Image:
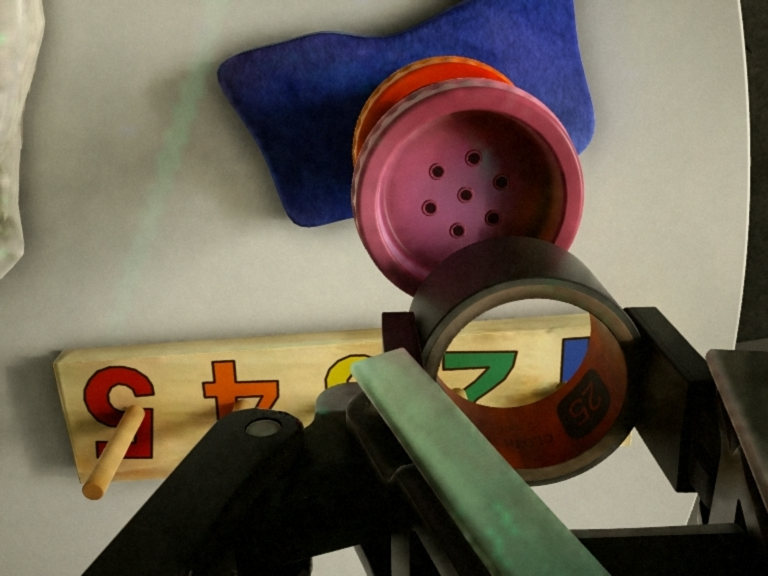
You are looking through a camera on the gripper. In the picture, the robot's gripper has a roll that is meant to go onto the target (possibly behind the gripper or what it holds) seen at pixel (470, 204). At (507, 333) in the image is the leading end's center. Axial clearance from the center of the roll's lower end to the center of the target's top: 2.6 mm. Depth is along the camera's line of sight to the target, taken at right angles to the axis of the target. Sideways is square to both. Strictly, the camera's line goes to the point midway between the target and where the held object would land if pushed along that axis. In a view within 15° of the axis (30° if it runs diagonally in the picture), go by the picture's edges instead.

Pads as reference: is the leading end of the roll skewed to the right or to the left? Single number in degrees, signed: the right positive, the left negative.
0

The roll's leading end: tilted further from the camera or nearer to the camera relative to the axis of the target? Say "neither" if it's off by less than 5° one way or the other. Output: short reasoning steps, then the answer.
If it were straight, the roll would be seen about 26° from end-on
It's seen about 26° from end-on
Its tail end leans 26 - 26 = 0°
Answer: neither

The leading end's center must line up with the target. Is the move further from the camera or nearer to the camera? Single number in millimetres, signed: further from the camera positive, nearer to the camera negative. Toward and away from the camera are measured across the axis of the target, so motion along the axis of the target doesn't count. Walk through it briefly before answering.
Leading end at (507, 333), target at (470, 204)
Gap along the axis ≈ 2.6 mm
Pushed straight on, it lands at (505, 328)
Its miss has a component of 127.3 px further from the camera
Scale that way ≈ 4.2 px/mm
Offset = 127.3 / 4.2 = 30.3 mm
Answer: -30.3
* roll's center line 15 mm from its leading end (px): (521, 362)
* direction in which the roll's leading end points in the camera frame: [-0.04, -0.35, 0.94]
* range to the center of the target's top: 17.0 cm
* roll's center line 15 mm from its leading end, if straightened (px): (520, 363)
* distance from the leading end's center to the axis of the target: 30.6 mm
